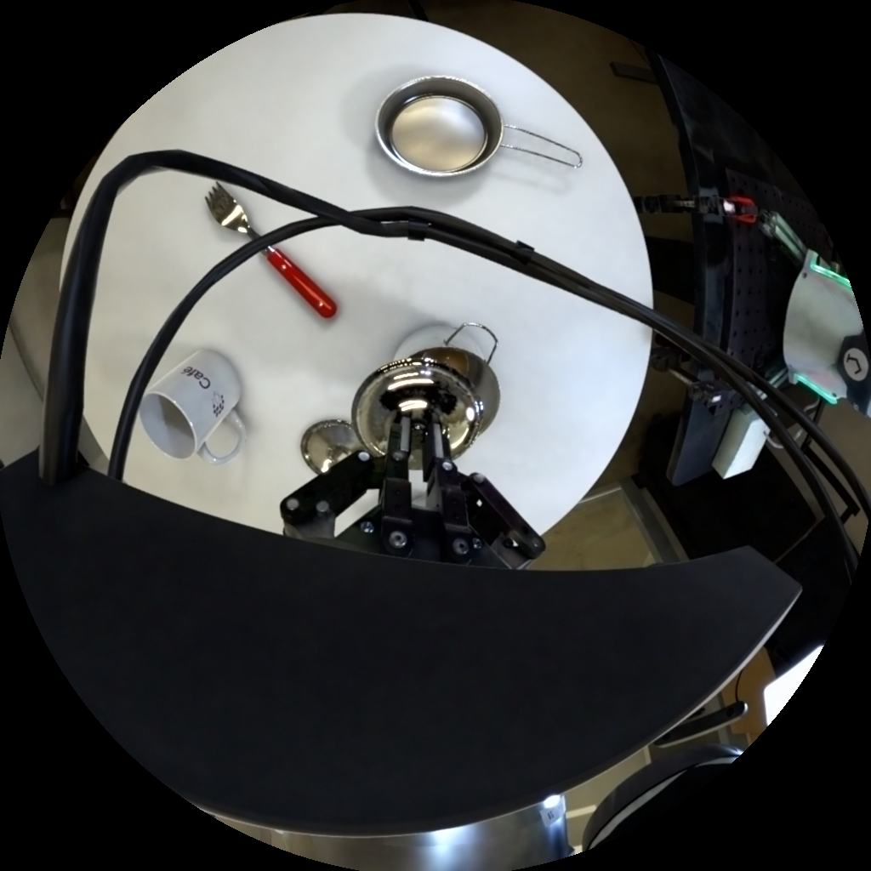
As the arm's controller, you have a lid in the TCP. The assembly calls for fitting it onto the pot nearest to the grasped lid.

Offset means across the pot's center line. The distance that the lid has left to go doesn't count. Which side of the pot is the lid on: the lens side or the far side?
the lens side

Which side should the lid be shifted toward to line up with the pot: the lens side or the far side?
the far side

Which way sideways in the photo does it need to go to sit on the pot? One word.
right

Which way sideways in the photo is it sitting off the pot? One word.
left

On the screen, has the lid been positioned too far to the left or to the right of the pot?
It has been positioned too far to the left.
